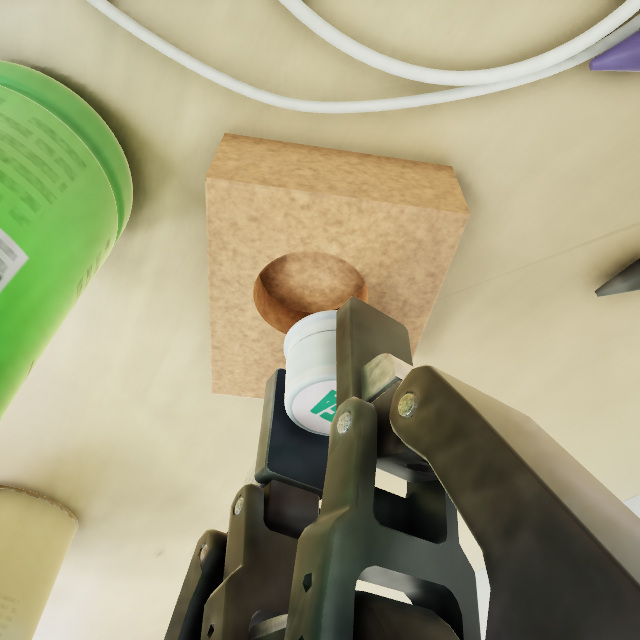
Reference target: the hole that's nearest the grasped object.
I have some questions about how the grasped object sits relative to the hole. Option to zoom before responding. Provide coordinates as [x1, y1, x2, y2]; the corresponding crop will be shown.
[180, 160, 470, 450]
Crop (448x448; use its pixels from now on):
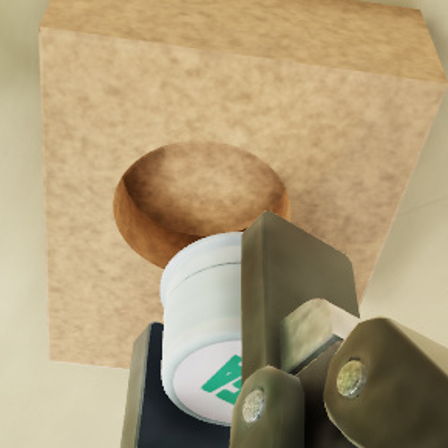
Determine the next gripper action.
Shift the grasped object 8.7 mm left and 6.5 mm toward the camera. Then slide it straight in.
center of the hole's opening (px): [201, 214]
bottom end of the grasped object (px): [240, 290]
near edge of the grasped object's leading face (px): [244, 230]
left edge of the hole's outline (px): [113, 210]
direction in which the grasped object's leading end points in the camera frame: [0.01, -0.69, 0.73]
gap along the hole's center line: 16.0 mm
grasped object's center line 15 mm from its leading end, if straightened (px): [239, 347]
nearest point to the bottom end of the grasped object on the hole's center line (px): [198, 266]
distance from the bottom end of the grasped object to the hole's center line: 10.8 mm
